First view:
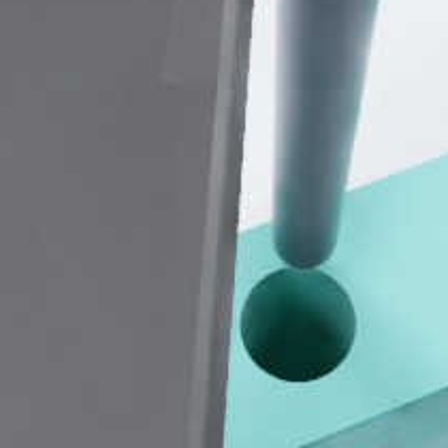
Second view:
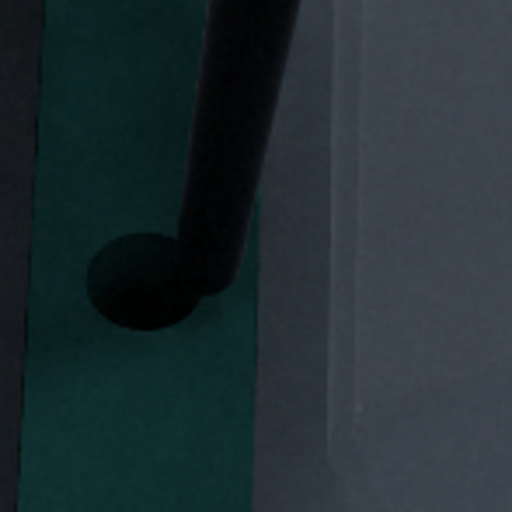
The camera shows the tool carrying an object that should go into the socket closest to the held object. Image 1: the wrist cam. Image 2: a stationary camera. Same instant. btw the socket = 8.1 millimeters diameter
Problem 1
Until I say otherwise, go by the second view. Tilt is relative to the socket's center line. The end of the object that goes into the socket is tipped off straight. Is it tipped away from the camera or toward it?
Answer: away
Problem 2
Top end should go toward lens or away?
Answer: away
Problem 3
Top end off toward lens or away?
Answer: toward
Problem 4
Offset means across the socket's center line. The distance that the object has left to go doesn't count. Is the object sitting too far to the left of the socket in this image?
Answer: No
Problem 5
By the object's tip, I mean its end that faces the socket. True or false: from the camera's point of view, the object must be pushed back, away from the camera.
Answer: True
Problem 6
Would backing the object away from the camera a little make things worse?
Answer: No
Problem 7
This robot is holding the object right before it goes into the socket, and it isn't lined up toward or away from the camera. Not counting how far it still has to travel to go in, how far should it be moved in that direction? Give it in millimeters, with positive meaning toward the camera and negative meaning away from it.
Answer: -1.9 mm
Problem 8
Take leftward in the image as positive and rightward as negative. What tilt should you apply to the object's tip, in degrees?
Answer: -5°
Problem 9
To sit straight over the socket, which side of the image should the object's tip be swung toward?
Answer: Right
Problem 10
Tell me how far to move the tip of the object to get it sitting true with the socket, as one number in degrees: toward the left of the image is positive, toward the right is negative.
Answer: -5°
